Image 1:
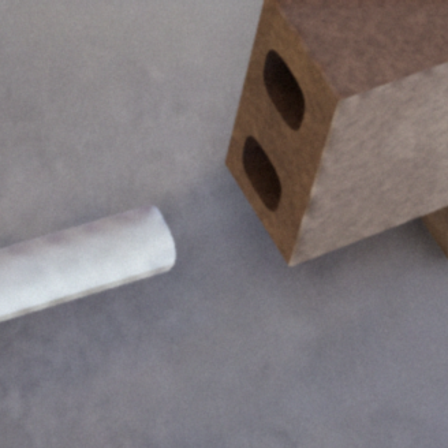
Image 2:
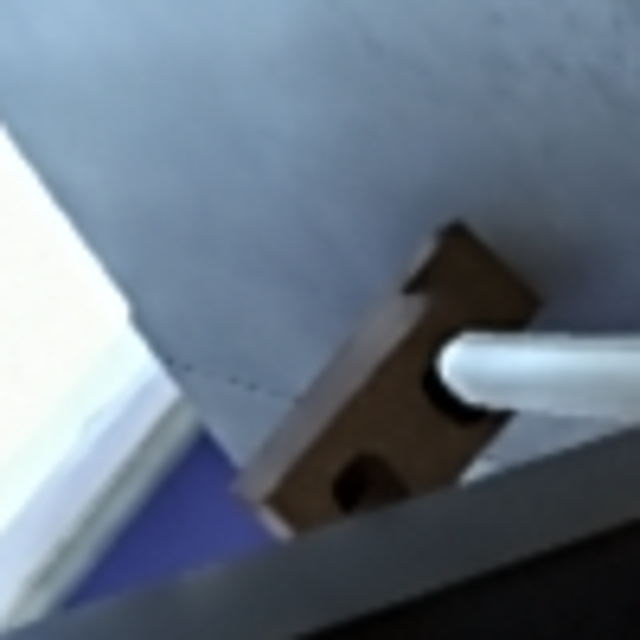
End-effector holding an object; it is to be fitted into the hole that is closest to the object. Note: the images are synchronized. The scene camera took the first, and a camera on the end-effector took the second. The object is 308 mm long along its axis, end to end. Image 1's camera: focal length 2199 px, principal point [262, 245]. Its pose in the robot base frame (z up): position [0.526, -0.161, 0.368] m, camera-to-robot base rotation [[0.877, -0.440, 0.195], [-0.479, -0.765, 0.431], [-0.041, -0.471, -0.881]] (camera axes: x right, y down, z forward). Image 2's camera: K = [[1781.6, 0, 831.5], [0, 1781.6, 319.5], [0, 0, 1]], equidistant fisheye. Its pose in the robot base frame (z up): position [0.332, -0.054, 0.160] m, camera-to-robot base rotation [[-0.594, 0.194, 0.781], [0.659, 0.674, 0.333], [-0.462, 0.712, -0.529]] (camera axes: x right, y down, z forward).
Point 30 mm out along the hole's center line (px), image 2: [517, 386]
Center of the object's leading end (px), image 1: [165, 235]
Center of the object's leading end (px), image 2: [469, 370]
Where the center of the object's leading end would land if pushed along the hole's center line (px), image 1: [278, 193]
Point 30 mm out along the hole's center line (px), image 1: [106, 230]
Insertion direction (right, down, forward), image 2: [-0.48, 0.04, 0.88]
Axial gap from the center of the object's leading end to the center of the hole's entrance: 21.8 mm

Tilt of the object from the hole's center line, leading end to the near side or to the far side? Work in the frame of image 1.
Near side

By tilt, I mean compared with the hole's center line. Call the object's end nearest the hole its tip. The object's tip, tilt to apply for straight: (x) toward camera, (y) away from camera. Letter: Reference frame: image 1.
y
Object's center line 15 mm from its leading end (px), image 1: [81, 262]
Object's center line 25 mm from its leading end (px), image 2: [537, 370]

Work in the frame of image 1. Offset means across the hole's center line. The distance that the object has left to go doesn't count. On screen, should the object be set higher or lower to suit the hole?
higher

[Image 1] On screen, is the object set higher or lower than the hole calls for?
lower
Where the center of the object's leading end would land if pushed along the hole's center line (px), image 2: [432, 371]
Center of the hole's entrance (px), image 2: [461, 387]
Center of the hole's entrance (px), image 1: [261, 174]

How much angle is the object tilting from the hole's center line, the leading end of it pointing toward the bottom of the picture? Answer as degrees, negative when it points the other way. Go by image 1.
3

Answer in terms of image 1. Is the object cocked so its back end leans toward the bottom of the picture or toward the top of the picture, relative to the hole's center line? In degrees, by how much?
Up, 3 deg

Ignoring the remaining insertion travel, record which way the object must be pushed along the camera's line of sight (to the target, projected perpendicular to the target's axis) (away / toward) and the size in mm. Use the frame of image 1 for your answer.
Away, 4.0 mm

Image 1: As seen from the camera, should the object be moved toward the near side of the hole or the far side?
far
